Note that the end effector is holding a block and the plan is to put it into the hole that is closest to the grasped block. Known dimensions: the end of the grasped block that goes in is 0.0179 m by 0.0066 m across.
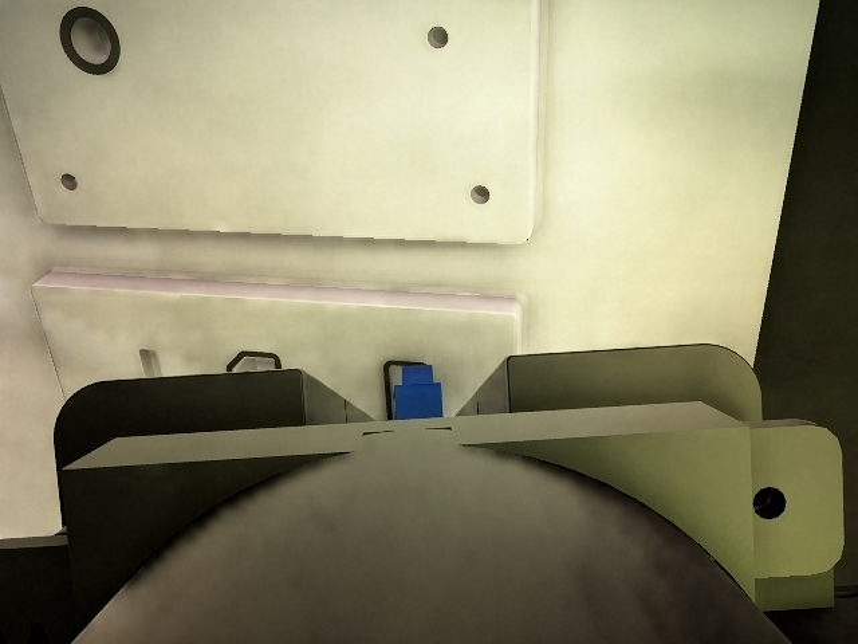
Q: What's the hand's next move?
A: Tilt the block's rear end 13 deg left and 5 deg to the far side, pivoting on its leading end. Shift the block 2 mm left and 6 mm to the far side. Then guide it straight in.

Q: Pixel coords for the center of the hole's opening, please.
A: (409, 404)

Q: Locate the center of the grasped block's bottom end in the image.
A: (419, 399)

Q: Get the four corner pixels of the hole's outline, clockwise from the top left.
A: (390, 366), (423, 369), (427, 440), (396, 437)

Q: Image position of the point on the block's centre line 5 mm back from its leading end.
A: (419, 412)

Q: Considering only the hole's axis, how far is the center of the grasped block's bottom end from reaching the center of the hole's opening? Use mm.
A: 5 mm

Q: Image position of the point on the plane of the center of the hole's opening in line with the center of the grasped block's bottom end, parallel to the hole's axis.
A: (423, 388)
